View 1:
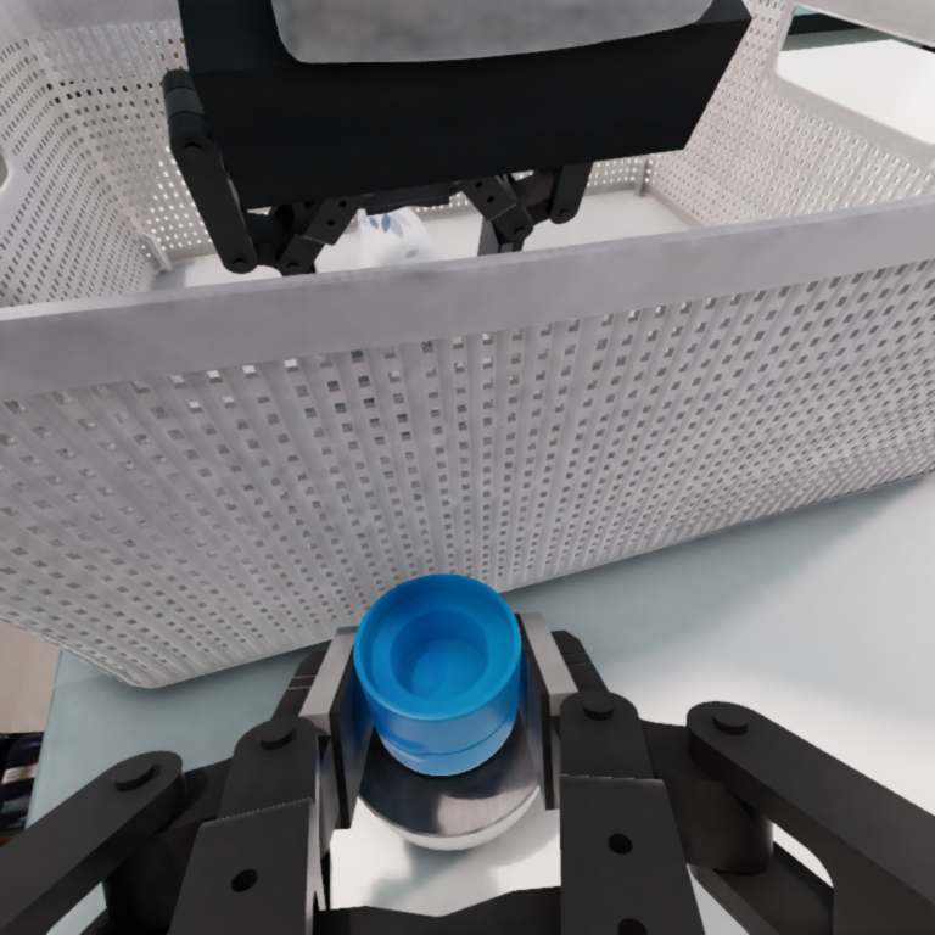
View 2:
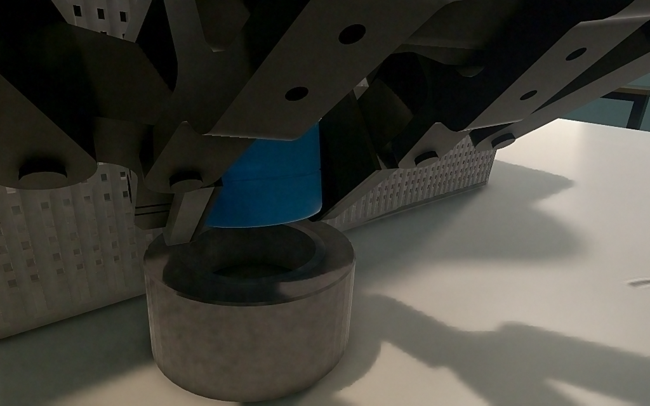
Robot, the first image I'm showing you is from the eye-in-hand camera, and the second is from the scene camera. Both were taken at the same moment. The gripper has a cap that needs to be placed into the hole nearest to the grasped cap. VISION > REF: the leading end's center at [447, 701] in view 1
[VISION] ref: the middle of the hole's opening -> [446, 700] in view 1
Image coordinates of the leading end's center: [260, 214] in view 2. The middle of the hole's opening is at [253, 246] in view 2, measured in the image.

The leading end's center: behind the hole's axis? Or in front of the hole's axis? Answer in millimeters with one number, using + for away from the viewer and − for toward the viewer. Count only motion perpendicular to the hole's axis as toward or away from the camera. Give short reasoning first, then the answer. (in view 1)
View 1: leading end at [447, 701], hole at [446, 700]
View 2: leading end at [260, 214], hole at [253, 246]
Let g be the gap along the axis, d the offset away from view 1's camera, and s the offset to the right in view 1
s ≈ 0.2 mm
In view 1 it looks -0.3 mm out along the axis: 0.29 g + 0.96 d = -0.3
In view 2 it looks 8.1 mm out along the axis: 0.9 g + 0.39 d + 0.2 s = 8.1
Solving: g = 10.5 mm, d = -3.5 mm
=> -3.5
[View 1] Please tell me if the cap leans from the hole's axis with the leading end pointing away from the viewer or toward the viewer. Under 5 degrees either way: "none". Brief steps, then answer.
Leading end at [447, 701]
20 mm back along its center line: [439, 650]
If it were straight, that would be at [442, 670]
The difference has a component of 21.1 px away from the viewer
At about 4.85 px/mm, that's 21.1 / 4.85 = 4.4 mm
Its top leans asin(4.4 / 20) = 13° that way, so its leading end points toward the viewer
=> toward
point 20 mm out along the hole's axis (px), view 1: [441, 672]
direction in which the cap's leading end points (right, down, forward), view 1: [0.05, 0.79, 0.61]
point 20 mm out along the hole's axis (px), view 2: [254, 176]
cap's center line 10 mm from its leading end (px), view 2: [257, 177]
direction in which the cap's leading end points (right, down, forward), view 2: [0.06, 0.98, 0.17]
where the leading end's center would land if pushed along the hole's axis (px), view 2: [260, 250]
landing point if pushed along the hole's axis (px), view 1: [449, 714]
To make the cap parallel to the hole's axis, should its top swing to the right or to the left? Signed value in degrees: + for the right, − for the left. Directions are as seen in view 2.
5
